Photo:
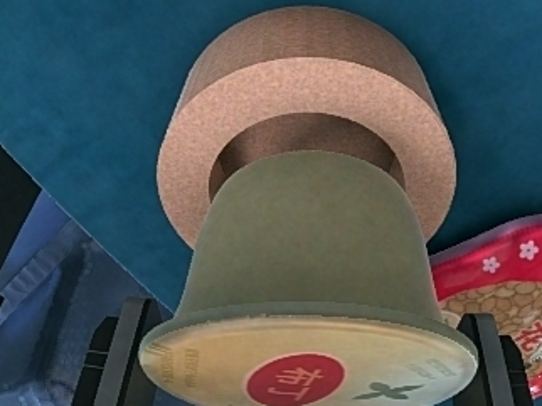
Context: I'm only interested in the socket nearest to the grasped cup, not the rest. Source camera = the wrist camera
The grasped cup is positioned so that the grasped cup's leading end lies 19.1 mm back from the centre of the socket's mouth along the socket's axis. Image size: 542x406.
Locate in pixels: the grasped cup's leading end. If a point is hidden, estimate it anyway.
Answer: [311, 212]

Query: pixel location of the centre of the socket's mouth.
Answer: [306, 196]

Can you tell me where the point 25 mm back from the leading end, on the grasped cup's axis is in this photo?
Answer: [310, 292]

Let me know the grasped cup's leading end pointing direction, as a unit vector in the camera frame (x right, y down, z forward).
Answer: [0.03, -0.77, 0.64]

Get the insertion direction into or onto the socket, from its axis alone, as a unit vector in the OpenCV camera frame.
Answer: [0.00, -0.64, 0.77]

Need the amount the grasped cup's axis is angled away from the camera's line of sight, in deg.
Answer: 53

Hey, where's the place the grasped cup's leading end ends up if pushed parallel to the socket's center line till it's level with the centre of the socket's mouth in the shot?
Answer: [311, 170]

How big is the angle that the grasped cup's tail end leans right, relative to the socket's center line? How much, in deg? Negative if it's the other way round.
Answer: -2

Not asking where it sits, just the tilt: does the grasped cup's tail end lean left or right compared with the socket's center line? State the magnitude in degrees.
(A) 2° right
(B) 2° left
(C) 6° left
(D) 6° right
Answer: B

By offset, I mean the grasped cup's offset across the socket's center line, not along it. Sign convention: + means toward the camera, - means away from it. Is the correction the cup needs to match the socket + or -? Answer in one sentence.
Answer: The correction is -.

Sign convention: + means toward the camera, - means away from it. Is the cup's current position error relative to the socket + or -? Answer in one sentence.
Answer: The error is +.

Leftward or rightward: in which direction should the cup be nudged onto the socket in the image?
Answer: Leftward

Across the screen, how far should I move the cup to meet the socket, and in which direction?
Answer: 1.4 mm to the left

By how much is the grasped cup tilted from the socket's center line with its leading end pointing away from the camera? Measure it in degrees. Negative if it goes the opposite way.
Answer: -10

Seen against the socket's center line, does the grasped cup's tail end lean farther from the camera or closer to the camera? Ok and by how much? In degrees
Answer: 10° farther
